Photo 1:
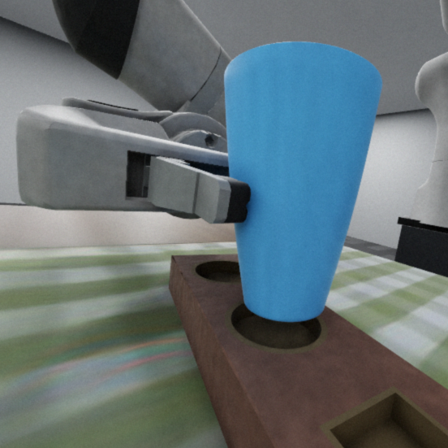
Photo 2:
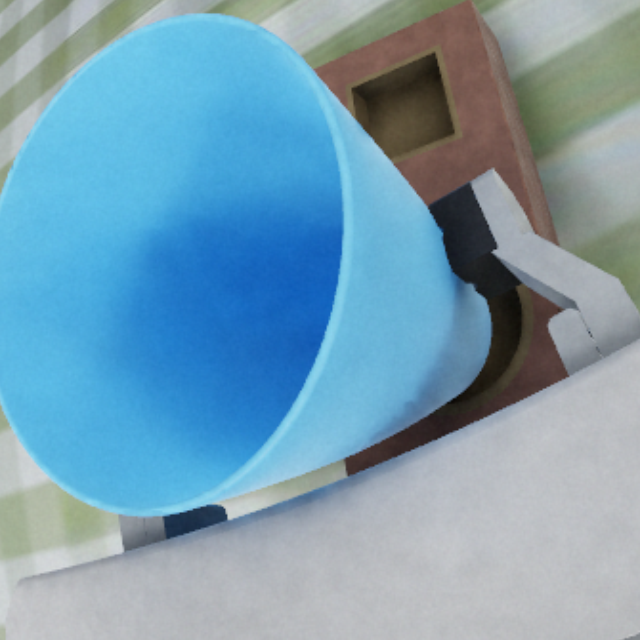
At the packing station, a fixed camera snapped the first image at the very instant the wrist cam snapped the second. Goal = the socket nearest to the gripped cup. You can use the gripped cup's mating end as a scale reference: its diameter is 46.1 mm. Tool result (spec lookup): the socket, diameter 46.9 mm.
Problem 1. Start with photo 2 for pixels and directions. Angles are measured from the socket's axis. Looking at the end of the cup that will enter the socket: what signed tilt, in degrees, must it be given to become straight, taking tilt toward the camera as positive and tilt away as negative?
4°
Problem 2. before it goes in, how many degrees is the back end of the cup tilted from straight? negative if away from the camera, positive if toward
+4°
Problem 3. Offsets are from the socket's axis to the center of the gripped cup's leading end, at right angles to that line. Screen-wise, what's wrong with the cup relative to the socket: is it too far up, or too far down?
It's too far down on the screen.
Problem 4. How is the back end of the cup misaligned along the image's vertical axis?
Tilted down
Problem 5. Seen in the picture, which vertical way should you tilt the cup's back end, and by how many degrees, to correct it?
Up, 3°
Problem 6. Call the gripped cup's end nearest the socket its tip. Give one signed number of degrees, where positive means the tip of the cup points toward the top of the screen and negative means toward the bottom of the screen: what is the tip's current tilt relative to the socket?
3
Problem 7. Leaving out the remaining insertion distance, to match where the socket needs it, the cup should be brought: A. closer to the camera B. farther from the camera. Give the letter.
A
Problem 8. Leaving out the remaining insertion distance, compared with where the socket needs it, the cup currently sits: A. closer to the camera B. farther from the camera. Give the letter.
B
